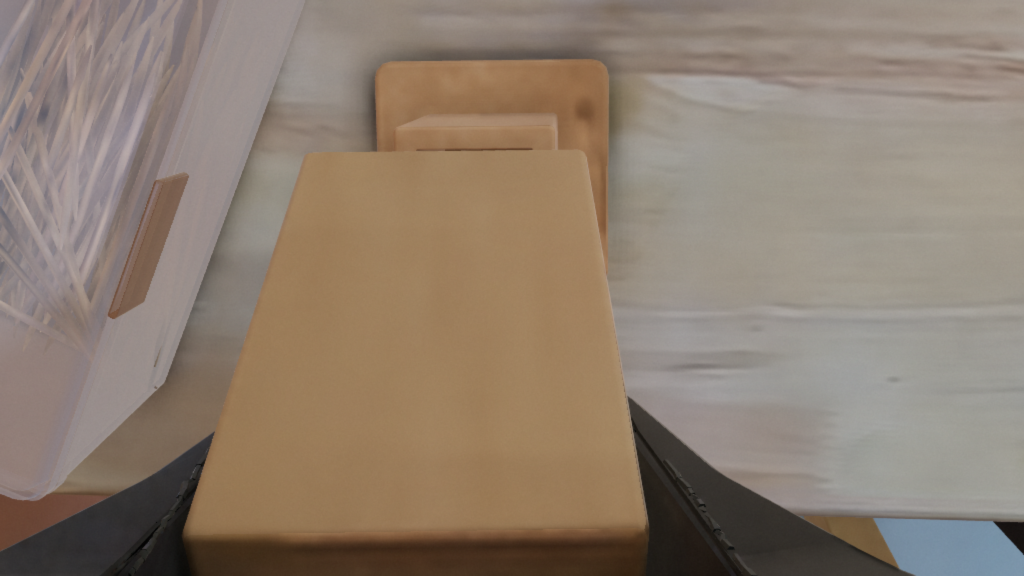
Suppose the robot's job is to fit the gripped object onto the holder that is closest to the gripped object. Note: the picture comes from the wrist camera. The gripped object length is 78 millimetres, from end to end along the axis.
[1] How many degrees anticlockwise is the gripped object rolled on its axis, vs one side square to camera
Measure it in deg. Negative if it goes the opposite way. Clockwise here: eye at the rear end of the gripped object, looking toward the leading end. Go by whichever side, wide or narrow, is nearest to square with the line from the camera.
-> 5
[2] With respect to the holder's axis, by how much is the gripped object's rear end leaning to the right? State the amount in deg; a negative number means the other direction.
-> 4
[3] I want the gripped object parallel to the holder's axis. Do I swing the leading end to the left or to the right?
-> Right
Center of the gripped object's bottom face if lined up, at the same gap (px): (454, 239)
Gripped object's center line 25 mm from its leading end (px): (445, 365)
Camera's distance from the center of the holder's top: 21.5 cm
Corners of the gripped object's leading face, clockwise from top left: (302, 151), (587, 146), (579, 374), (330, 379)
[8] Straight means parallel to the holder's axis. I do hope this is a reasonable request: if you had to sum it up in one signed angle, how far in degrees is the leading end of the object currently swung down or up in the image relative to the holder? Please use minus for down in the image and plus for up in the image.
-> +21°
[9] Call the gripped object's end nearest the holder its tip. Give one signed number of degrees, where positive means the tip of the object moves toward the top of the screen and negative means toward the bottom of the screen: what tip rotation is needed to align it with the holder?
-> -21
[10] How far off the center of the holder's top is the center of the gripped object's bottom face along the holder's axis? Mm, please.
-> Can't tell exactly when looking along the axis: roughly 38 to 61 mm. A look from the side would settle it.
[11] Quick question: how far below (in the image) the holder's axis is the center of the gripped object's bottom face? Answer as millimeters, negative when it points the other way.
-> 5.0
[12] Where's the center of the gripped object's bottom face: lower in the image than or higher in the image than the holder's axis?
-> Lower
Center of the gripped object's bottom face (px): (450, 270)
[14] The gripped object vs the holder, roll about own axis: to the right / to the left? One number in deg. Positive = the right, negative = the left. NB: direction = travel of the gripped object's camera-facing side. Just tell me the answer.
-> 0
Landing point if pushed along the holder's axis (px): (471, 231)
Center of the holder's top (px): (475, 205)
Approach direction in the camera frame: [0.05, -0.20, 0.98]
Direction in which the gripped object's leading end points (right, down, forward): [-0.02, -0.54, 0.84]
